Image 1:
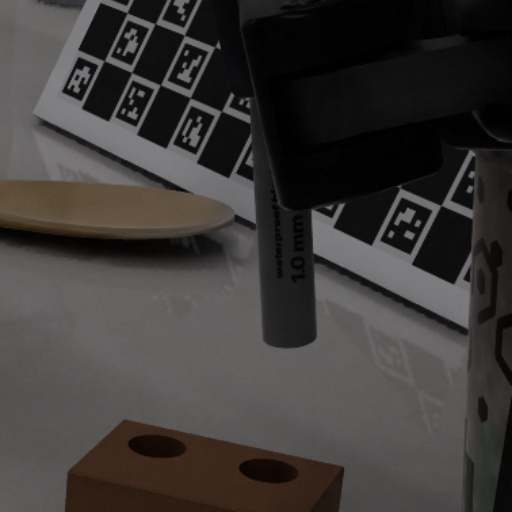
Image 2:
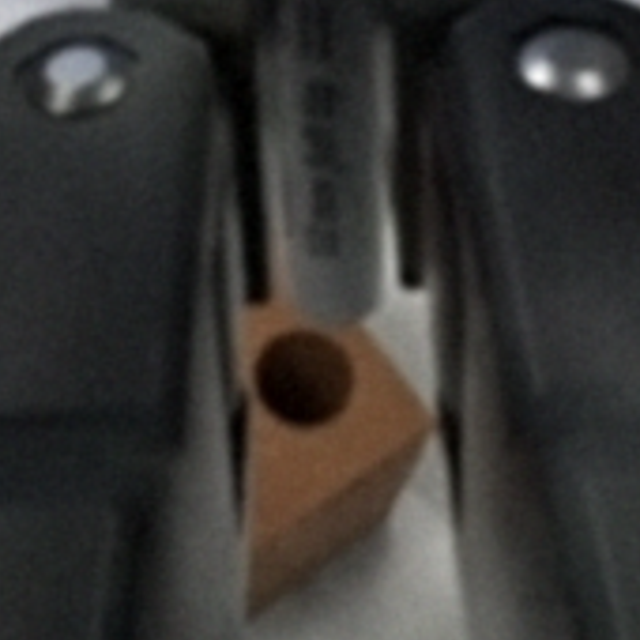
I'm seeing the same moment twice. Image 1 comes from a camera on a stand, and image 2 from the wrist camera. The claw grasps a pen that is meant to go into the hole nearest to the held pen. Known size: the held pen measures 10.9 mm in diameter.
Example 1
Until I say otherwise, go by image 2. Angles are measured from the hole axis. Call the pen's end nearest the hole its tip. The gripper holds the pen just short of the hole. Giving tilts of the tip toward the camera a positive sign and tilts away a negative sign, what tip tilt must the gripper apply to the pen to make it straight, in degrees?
+3°

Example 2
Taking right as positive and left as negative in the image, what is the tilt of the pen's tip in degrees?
10°

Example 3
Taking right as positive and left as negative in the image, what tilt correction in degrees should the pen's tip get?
-10°

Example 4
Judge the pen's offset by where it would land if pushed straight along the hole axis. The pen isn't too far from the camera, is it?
No, it isn't.
